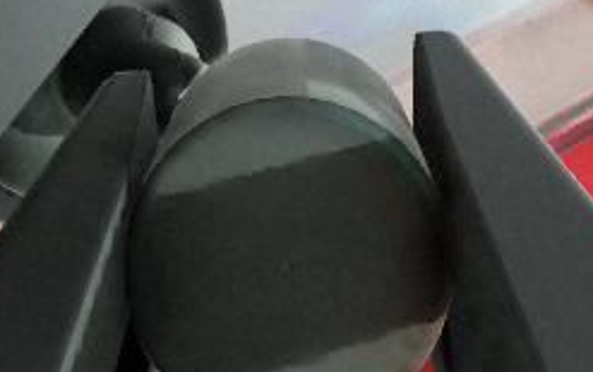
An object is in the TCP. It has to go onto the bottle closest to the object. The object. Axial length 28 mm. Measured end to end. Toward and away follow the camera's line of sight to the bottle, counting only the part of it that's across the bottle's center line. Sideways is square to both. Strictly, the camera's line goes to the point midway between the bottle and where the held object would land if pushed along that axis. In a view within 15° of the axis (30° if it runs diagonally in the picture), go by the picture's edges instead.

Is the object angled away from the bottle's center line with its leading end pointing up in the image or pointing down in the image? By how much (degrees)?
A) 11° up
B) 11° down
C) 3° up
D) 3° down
A
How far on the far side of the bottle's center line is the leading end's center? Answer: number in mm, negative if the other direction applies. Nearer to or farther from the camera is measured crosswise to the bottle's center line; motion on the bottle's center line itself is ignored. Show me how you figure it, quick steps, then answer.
Leading end at (289, 165), bottle at (175, 99)
Gap along the axis ≈ 28.7 mm
Pushed straight on, it lands at (180, 103)
Its miss has a component of 5.8 px away from the camera
Scale that way ≈ 9.42 px/mm
Offset = 5.8 / 9.42 = 0.6 mm
=> +0.6
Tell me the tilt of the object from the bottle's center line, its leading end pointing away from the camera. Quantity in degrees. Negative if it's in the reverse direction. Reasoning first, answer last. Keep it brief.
Leading end at (289, 165)
20 mm back along its center line: (288, 232)
If it were straight, that would be at (399, 227)
The difference has a component of 86.0 px towards the camera
At about 13.09 px/mm, that's 86.0 / 13.09 = 6.6 mm
Its tail end leans asin(6.6 / 20) = 19° that way, so its leading end points away from the camera
=> +19
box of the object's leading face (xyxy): [162, 36, 416, 295]
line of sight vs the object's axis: 13°
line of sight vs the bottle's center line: 21°
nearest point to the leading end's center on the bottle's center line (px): (284, 160)
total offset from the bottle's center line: 0.6 mm
